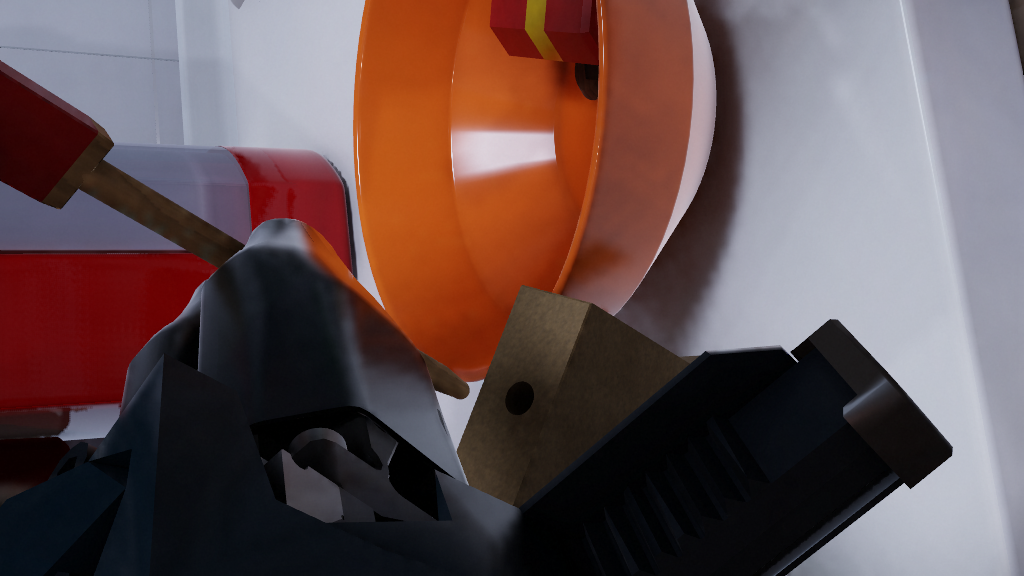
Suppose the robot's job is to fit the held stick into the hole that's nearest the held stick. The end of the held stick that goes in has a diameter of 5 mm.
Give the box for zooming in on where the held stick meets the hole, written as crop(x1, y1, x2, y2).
crop(410, 320, 570, 480)
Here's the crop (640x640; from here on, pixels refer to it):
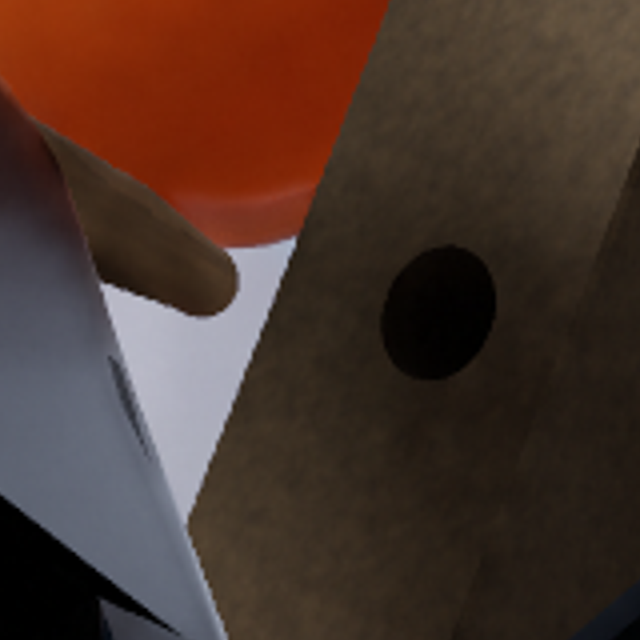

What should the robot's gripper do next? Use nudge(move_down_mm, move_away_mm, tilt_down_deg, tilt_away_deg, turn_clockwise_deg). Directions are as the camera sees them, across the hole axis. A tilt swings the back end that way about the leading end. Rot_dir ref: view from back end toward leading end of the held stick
nudge(-3.4, 1.0, 5, -1, 0)

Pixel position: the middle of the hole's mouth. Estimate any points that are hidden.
(438, 312)

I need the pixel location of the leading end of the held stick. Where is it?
(223, 293)

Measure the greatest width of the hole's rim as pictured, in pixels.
140

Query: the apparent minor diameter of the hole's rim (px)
109

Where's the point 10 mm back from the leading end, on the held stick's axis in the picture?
(99, 220)

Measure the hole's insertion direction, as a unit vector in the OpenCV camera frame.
[0.57, 0.33, 0.75]

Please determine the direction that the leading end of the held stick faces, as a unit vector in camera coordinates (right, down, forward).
[0.54, 0.41, 0.73]

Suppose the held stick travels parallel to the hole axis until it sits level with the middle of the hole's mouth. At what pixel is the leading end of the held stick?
(426, 380)
